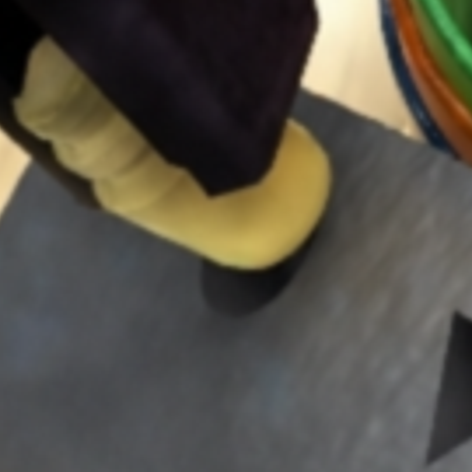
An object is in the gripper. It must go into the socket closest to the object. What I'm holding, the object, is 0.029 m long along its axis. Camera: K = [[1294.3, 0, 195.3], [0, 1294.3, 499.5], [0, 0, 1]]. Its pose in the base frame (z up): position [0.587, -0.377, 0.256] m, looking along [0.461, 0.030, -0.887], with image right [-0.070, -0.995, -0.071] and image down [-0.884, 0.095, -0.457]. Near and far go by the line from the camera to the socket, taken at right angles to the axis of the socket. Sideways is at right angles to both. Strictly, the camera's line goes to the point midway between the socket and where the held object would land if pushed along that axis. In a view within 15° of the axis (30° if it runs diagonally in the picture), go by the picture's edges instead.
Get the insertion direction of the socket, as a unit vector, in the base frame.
[0.00, -0.67, -0.74]

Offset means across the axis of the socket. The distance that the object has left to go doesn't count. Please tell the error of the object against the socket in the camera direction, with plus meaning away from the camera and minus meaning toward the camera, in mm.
-4.0 mm

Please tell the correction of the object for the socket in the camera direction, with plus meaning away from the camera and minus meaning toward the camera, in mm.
+4.0 mm

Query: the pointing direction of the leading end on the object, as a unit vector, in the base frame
[0.04, -0.68, -0.73]

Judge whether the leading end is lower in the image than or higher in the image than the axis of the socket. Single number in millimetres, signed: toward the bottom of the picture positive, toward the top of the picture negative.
-3.8

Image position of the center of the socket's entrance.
(259, 238)

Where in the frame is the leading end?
(282, 206)

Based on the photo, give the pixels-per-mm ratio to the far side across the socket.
6.0

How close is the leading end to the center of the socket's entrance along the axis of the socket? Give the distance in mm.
2.5 mm

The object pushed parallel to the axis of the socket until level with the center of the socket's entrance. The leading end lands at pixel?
(299, 217)

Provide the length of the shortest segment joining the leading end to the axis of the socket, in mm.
5.5
